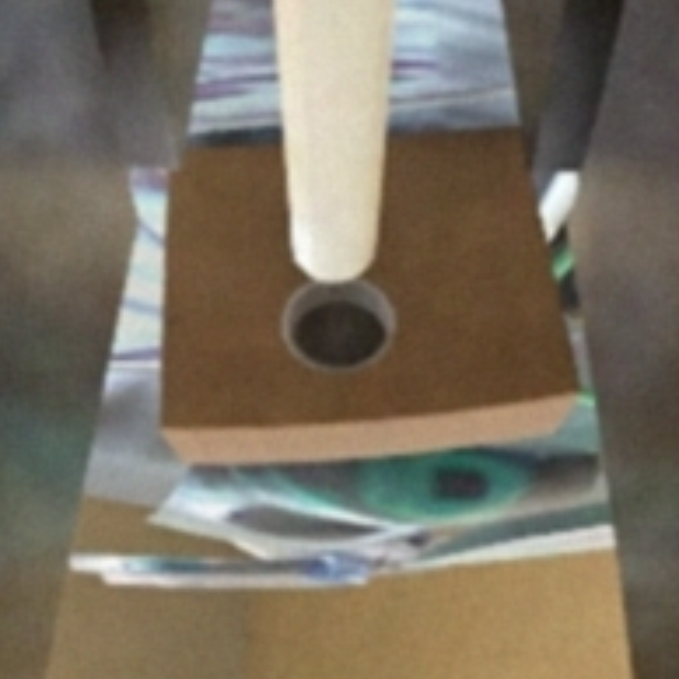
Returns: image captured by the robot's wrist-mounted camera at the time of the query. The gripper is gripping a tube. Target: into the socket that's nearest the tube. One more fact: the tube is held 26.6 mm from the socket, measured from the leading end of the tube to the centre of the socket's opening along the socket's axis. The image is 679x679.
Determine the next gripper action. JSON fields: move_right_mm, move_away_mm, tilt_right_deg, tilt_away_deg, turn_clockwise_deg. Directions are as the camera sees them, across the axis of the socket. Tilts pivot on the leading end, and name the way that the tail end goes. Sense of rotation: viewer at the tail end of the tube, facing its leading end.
{"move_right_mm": 0.3, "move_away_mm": -5.8, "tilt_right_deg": -1, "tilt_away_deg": 2, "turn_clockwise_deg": 0}
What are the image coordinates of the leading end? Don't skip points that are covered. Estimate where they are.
(334, 248)
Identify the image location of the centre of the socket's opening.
(338, 323)
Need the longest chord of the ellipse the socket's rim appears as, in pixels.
104
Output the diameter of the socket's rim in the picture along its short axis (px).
87
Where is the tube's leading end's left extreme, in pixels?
(292, 249)
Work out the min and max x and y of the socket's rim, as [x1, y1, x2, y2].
[287, 280, 389, 367]
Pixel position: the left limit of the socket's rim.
(286, 324)
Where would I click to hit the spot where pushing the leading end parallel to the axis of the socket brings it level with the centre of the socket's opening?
(336, 298)
